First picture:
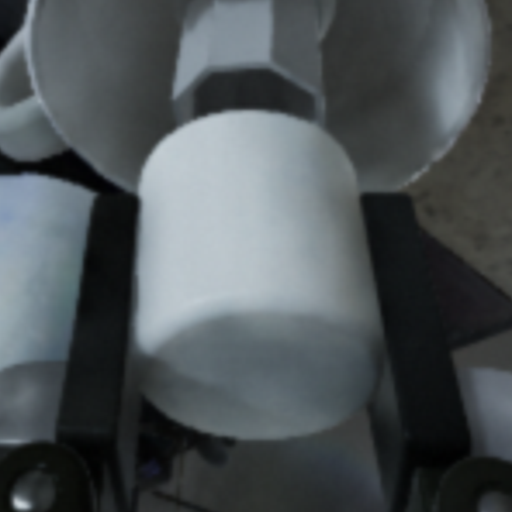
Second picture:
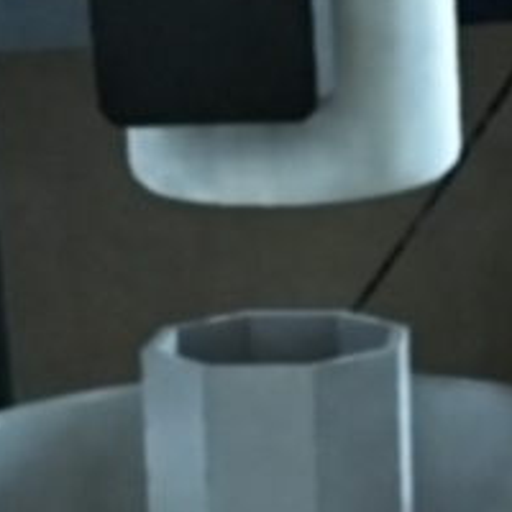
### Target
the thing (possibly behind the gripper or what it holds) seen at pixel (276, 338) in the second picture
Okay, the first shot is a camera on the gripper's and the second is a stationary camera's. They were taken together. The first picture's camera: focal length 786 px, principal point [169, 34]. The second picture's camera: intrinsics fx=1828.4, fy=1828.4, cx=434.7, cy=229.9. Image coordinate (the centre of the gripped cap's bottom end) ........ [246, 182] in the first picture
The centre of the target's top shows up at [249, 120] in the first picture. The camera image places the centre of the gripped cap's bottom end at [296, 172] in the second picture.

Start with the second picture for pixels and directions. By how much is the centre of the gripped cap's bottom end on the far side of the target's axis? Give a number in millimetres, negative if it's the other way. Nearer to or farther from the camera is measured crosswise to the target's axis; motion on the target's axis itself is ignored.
-0.9
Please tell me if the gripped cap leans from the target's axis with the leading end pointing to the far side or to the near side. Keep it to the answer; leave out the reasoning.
far side
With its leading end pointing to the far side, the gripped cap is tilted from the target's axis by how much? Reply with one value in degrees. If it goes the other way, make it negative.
4
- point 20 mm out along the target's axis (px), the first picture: [245, 204]
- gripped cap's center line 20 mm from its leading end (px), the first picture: [252, 286]
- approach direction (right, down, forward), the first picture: [0.11, -0.60, 0.80]
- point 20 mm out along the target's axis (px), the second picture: [269, 151]
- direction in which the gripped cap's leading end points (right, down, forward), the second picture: [0.03, 0.97, 0.24]
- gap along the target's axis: 17.8 mm
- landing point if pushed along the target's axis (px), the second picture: [302, 338]
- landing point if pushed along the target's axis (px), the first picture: [249, 109]
